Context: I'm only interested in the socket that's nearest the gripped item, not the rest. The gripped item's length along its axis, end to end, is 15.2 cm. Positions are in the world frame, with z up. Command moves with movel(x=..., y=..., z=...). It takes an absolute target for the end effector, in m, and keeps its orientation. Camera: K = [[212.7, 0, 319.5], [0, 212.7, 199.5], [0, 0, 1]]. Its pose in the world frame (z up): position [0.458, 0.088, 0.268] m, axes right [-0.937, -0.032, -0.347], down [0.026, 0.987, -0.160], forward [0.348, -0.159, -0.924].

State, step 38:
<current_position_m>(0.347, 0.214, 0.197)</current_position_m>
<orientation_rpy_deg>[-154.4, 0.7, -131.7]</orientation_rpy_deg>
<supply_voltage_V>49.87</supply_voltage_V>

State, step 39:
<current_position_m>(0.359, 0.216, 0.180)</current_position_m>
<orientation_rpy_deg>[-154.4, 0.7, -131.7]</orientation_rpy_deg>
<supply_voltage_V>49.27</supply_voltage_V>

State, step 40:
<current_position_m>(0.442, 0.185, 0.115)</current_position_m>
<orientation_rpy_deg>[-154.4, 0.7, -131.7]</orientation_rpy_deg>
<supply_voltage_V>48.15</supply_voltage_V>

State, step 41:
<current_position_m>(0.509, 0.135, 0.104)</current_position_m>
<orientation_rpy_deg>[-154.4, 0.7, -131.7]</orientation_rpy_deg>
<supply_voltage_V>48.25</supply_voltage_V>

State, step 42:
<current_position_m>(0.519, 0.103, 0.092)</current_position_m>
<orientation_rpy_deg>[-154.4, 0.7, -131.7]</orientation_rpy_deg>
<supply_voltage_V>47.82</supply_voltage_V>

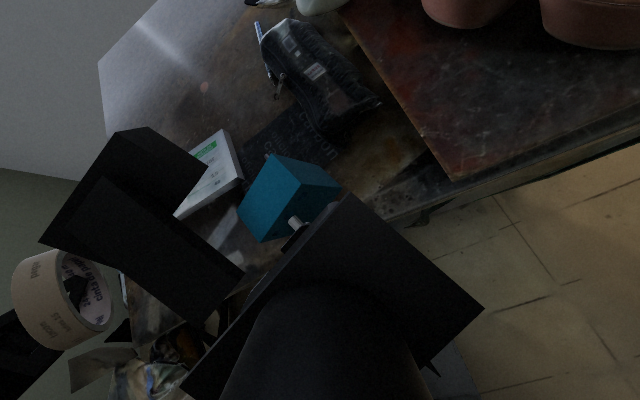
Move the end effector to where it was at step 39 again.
movel(x=0.359, y=0.216, z=0.180)
